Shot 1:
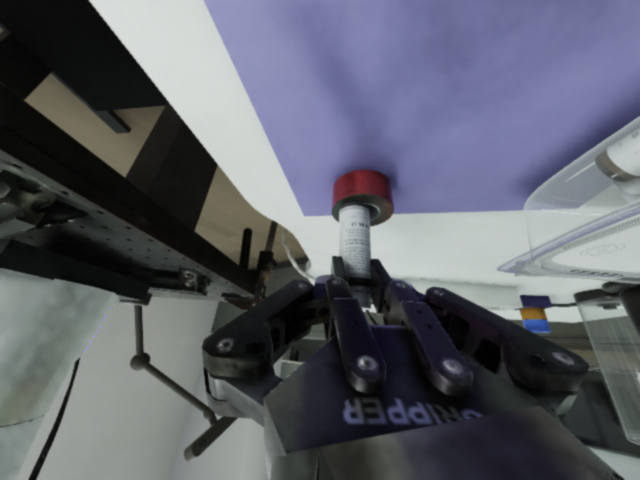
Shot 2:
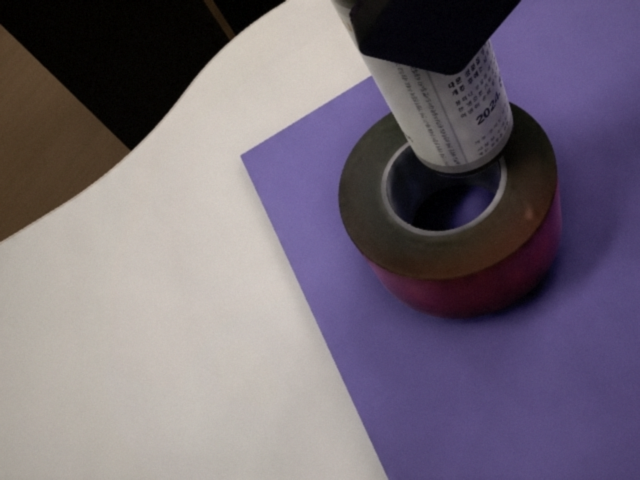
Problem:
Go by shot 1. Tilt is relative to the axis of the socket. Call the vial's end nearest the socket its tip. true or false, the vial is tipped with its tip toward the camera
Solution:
true
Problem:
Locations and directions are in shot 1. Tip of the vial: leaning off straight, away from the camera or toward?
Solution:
Toward
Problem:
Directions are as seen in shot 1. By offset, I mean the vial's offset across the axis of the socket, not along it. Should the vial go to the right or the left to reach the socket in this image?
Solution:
The right
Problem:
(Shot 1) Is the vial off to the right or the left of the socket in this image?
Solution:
The left
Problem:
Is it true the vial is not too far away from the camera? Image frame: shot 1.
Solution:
Yes
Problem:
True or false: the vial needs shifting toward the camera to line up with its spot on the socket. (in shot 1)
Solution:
False
